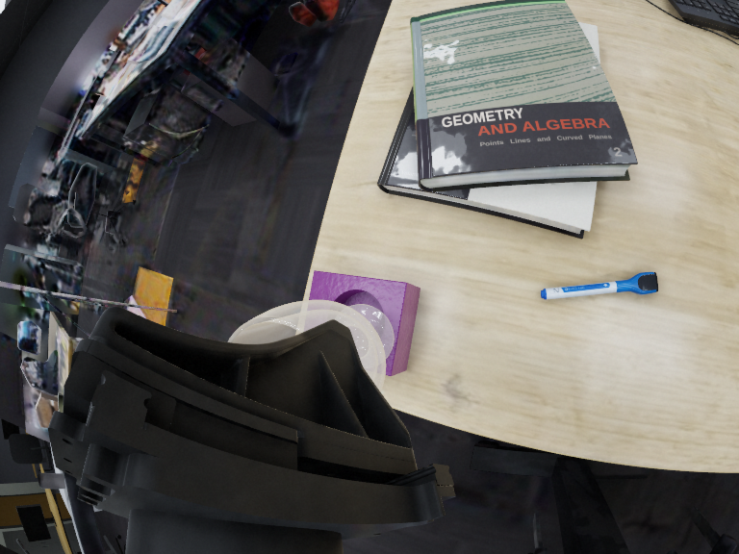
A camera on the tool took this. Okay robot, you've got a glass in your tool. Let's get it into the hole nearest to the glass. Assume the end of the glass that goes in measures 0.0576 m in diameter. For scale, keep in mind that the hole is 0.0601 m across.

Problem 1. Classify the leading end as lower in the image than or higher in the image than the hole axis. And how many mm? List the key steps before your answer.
Leading end at (362, 336), hole at (354, 321)
Gap along the axis ≈ 8.7 mm
Pushed straight in, it lands at (366, 336)
Its miss has a component of 14.3 px down in the image
Scale that way ≈ 1.09 px/mm
Offset = 14.3 / 1.09 = 13.1 mm
Final answer: lower, 13.1 mm

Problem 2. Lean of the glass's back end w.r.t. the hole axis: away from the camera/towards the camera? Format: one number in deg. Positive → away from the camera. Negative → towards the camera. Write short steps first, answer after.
Leading end at (362, 336)
10 mm back along its center line: (358, 338)
If it were straight, that would be at (357, 336)
The difference has a component of 1.3 px towards the camera
At about 1.04 px/mm, that's 1.3 / 1.04 = 1.2 mm
Its back end leans asin(1.2 / 10) = 7° that way, so its leading end points away from the camera
Final answer: -7

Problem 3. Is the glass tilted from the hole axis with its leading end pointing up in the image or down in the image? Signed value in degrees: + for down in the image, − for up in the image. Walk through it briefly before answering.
Leading end at (362, 336)
10 mm back along its center line: (358, 338)
If it were straight, that would be at (357, 336)
The difference has a component of 2.4 px down in the image
At about 1.17 px/mm, that's 2.4 / 1.17 = 2.1 mm
Its back end leans asin(2.1 / 10) = 12° that way, so its leading end points up in the image
Final answer: -12

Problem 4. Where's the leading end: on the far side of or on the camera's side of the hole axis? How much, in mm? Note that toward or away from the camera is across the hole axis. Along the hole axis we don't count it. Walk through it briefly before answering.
Leading end at (362, 336), hole at (354, 321)
Gap along the axis ≈ 8.7 mm
Pushed straight in, it lands at (366, 336)
Its miss has a component of 12.2 px towards the camera
Scale that way ≈ 0.98 px/mm
Offset = 12.2 / 0.98 = 12.4 mm
Final answer: camera's side, 12.4 mm
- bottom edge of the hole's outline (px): (354, 354)
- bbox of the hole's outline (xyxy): [327, 289, 384, 354]
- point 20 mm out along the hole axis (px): (343, 321)
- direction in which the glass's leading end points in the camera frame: [0.30, -0.05, 0.95]
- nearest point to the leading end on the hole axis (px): (350, 321)
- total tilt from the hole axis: 14 degrees
